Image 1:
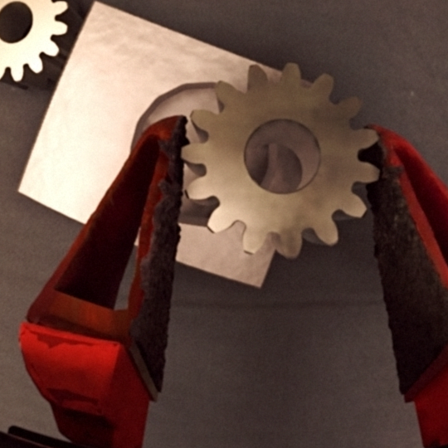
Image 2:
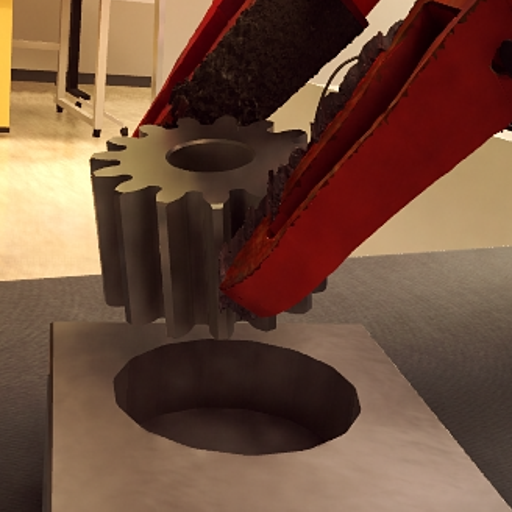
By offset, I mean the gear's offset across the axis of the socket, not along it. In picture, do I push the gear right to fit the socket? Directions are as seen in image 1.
No

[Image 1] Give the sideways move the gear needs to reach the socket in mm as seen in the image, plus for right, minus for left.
-18.1 mm

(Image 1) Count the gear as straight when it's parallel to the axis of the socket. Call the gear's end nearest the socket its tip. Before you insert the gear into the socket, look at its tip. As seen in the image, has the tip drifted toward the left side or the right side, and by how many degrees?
The right side, 5 degrees

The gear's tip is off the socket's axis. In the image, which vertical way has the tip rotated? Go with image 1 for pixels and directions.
Down

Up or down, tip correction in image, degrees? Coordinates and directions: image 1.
Up 11°

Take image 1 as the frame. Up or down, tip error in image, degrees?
Down 11°

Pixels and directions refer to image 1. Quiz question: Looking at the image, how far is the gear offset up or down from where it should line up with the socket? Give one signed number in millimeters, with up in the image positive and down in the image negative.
-4.2 mm
